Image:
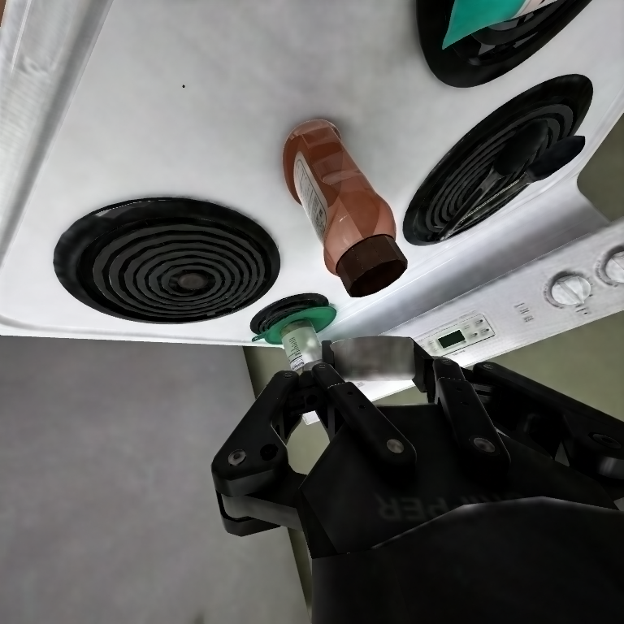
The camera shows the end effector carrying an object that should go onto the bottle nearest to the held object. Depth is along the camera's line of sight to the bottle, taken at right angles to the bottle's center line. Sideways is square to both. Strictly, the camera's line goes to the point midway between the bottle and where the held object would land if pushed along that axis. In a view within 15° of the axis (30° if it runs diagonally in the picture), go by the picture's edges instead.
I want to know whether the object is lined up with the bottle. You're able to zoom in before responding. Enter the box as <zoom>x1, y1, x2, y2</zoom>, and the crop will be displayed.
<zoom>230, 240, 420, 430</zoom>
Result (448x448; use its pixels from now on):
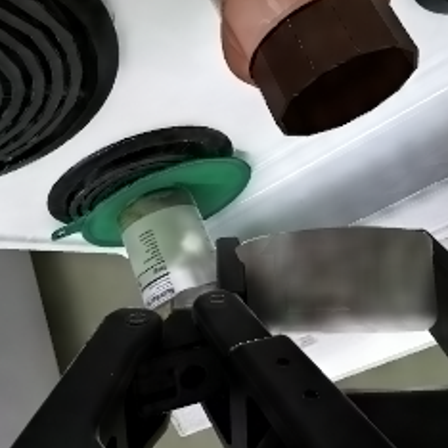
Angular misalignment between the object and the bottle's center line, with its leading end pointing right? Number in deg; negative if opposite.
+19.3
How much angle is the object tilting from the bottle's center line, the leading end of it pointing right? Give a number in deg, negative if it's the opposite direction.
+19.3
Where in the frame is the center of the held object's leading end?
(328, 245)
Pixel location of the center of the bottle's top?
(347, 95)
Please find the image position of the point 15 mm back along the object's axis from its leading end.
(334, 298)
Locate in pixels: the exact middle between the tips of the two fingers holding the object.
(316, 255)
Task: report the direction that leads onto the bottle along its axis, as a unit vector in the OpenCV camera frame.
[-0.34, -0.86, 0.38]
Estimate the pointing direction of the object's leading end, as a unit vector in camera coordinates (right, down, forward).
[-0.02, -0.95, 0.31]
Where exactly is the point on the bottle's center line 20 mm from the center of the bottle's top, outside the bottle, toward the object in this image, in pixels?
(377, 149)
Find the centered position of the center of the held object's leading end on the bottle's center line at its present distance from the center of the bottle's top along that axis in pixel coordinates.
(411, 211)
